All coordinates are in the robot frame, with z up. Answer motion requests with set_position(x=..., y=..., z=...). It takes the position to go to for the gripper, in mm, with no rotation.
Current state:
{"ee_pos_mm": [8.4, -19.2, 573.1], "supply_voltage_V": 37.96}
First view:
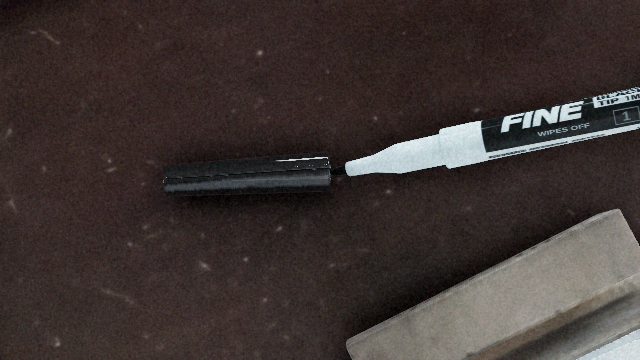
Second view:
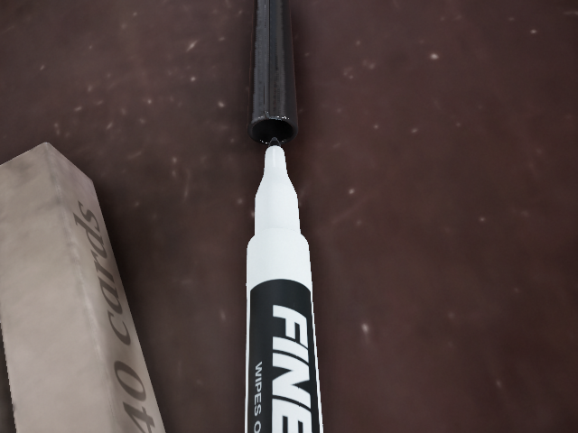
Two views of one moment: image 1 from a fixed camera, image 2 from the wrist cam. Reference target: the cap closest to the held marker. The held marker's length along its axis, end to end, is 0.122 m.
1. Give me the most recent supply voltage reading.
37.96 V
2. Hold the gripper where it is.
set_position(x=8.4, y=-19.2, z=573.1)
